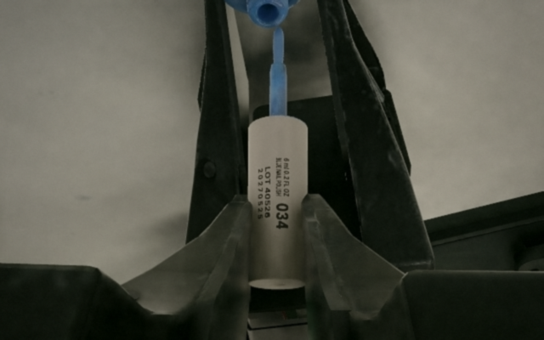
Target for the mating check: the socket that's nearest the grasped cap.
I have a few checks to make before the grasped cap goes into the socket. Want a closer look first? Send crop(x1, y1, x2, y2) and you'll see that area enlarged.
crop(190, 0, 340, 150)
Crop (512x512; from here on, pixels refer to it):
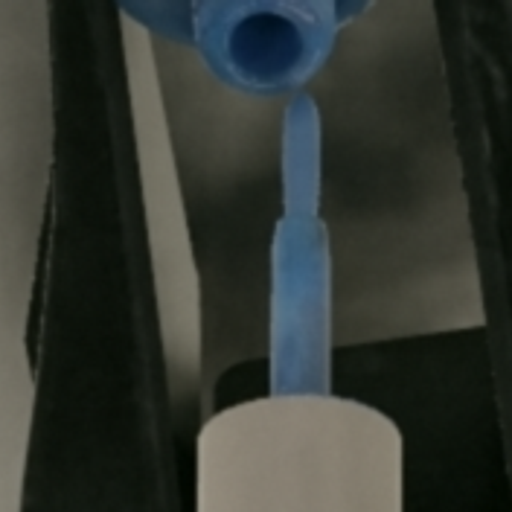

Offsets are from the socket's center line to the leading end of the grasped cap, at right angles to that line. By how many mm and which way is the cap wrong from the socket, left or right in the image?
2.8 mm right

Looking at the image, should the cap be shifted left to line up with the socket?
Yes

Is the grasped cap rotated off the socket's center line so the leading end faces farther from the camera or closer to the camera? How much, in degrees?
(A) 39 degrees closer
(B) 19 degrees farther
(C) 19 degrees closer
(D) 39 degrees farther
C

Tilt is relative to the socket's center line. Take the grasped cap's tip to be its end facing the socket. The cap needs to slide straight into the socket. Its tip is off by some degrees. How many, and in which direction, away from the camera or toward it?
19 degrees, toward the camera.

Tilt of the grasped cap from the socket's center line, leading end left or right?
Right

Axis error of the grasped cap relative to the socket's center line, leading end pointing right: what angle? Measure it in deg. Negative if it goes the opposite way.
4

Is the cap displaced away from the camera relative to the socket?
Yes

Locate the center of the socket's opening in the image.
(265, 46)

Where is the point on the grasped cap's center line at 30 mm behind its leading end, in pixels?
(299, 395)

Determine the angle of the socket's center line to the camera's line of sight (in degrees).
32 degrees

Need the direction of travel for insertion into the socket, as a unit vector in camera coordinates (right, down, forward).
[-0.04, -0.75, 0.66]

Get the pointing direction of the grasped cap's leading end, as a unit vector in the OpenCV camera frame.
[0.01, -0.93, 0.38]

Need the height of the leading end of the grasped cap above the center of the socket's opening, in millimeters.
2.1 mm

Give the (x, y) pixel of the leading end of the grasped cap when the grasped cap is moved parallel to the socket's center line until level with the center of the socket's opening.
(300, 83)
